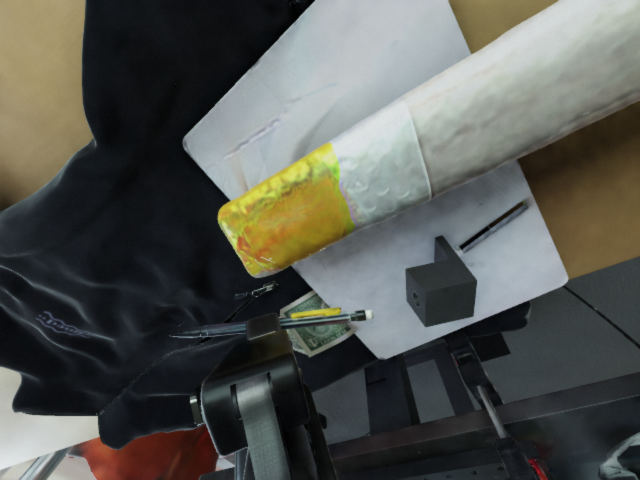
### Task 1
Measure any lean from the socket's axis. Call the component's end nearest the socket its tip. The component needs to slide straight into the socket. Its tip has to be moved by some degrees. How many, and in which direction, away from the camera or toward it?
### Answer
2 degrees, away from the camera.
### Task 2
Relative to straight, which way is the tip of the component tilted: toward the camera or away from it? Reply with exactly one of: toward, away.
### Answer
toward
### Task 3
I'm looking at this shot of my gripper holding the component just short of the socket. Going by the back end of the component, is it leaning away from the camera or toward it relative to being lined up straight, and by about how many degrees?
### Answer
Away from the camera, 2°
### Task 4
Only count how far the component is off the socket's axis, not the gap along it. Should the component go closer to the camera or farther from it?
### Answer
Closer
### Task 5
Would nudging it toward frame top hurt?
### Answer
No
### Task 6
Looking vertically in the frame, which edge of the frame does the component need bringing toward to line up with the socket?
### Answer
The top edge
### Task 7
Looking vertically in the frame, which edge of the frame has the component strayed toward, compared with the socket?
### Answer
The bottom edge
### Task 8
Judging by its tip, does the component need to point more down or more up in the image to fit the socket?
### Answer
up
